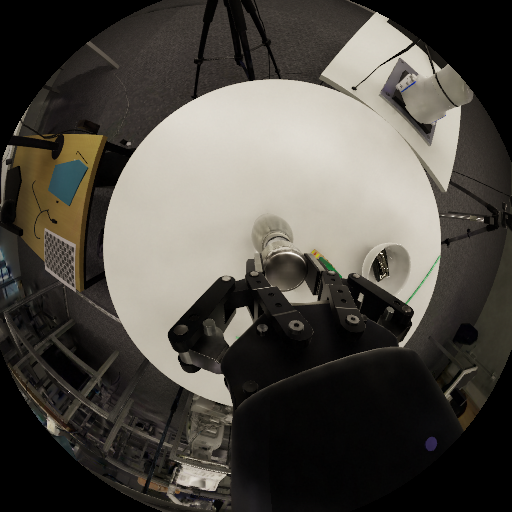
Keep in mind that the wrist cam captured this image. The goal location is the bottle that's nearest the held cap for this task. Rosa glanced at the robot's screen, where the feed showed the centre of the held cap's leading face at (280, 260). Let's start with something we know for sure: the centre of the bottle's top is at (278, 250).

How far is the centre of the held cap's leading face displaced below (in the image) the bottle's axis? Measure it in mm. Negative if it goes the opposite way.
1.4
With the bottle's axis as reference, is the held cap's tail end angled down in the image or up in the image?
down
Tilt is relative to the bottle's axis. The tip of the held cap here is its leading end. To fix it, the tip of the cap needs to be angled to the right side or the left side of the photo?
It needs to be angled to the right side.
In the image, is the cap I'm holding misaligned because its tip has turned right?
No
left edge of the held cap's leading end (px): (259, 260)
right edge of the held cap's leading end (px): (300, 259)
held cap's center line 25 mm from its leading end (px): (285, 272)
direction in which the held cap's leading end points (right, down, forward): [-0.06, -0.37, 0.93]
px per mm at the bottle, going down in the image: 0.9
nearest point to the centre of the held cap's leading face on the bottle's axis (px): (282, 258)
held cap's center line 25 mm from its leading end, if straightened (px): (284, 268)
